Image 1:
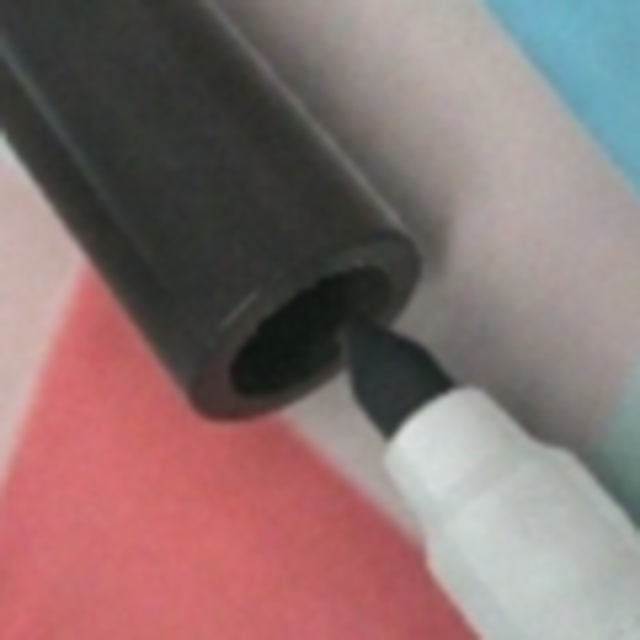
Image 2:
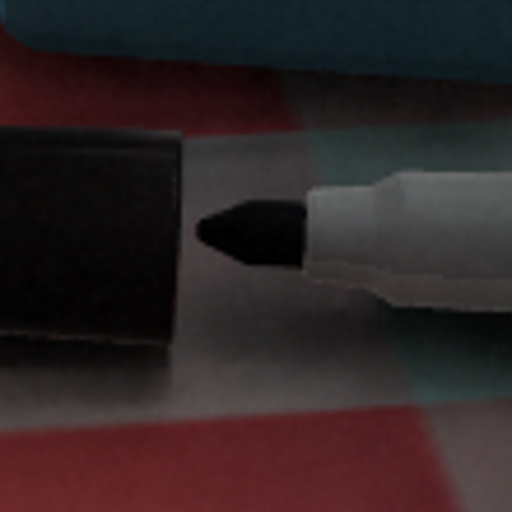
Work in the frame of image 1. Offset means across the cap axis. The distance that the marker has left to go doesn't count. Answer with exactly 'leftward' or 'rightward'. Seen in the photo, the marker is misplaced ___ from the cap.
rightward

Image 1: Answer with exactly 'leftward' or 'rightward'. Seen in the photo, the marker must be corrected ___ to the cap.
leftward

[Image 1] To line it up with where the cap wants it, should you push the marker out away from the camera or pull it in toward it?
Push out
